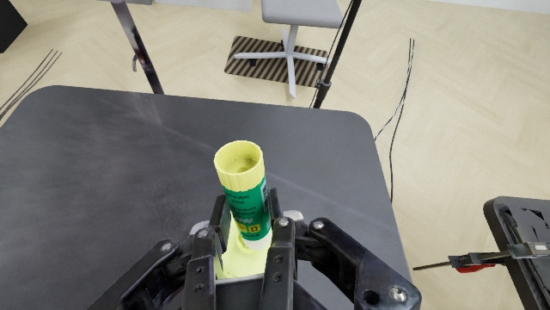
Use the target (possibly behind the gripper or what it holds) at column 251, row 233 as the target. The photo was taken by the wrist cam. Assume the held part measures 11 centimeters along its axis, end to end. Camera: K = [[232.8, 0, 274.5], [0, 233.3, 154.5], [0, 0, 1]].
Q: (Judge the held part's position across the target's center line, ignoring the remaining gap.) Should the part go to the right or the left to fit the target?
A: It should go to the left.
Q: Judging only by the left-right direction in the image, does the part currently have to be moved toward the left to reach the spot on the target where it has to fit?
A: Yes
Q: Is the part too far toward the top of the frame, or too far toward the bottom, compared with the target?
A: Too far toward the bottom
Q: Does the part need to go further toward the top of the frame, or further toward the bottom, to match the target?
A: Further toward the top
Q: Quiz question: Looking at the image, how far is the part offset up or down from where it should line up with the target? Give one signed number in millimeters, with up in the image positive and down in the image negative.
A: -7.7 mm
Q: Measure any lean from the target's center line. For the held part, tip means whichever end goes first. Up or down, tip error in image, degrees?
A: Down 13.4°
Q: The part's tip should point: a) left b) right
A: a
